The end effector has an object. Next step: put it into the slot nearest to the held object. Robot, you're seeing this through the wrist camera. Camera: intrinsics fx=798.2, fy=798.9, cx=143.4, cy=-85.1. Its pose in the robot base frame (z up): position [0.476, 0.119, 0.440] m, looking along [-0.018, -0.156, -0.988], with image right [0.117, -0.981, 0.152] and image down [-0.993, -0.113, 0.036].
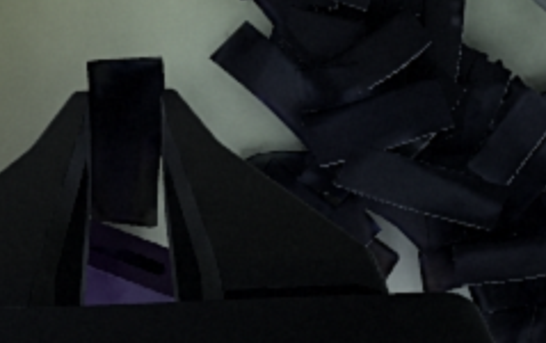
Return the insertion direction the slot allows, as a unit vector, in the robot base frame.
[-0.91, 0.13, -0.39]
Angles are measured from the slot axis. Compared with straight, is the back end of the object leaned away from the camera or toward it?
Toward the camera
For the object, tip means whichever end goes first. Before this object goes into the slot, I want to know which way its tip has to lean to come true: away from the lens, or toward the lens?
Toward the lens
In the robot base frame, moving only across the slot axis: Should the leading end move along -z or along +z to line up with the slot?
+z
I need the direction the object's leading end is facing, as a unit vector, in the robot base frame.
[-0.88, -0.13, -0.45]
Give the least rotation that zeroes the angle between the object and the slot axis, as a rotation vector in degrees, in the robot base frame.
[6, 4, -13]
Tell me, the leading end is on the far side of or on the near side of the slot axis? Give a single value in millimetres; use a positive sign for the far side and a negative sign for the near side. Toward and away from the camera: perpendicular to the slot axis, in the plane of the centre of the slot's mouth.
+6
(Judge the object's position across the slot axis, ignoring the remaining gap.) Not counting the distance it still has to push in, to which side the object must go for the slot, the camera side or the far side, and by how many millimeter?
To the camera side, 6 mm.
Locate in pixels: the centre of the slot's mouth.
(127, 256)
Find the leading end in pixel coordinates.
(123, 223)
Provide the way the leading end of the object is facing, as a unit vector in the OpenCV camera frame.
[-0.04, 0.88, 0.48]
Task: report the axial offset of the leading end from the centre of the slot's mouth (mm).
3 mm
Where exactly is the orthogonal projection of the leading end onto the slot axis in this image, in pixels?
(131, 247)
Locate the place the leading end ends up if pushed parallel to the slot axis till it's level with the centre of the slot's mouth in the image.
(120, 232)
